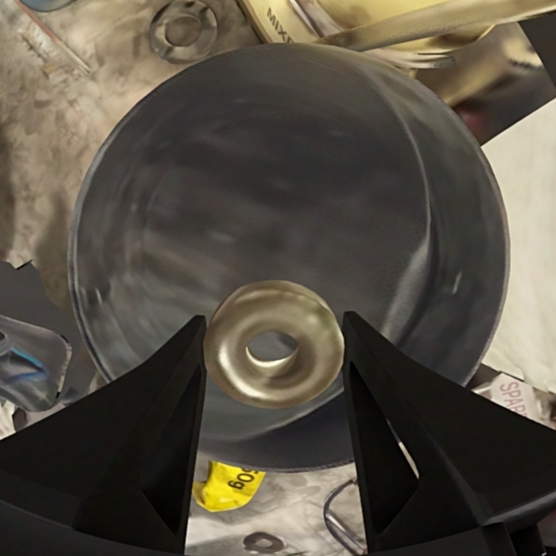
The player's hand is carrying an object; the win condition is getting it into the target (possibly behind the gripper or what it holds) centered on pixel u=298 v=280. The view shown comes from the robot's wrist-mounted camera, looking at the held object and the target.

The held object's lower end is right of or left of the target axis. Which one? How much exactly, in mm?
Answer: 11.1 mm left
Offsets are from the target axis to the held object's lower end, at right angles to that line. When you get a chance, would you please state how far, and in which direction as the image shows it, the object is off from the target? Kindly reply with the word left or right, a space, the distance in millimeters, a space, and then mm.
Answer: left 11.1 mm
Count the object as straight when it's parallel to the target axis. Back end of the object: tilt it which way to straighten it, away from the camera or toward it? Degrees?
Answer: Toward the camera, 7°
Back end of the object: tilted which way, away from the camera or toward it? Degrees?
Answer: Away from the camera, 7°
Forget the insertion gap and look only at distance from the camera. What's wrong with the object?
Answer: Too far from the camera.
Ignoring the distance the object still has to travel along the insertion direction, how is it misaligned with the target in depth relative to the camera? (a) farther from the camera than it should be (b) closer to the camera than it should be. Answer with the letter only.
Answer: a
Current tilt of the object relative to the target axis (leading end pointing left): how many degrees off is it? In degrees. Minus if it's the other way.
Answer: -2
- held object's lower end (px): (273, 339)
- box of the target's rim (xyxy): [72, 48, 504, 469]
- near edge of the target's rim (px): (255, 51)
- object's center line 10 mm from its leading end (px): (273, 355)
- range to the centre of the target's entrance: 12.3 cm
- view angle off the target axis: 13 degrees
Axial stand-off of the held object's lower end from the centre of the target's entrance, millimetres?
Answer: Hard to tell from nearly end-on: probably 0 to 12 mm. A look from the side would settle it.
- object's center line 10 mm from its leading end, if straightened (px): (274, 351)
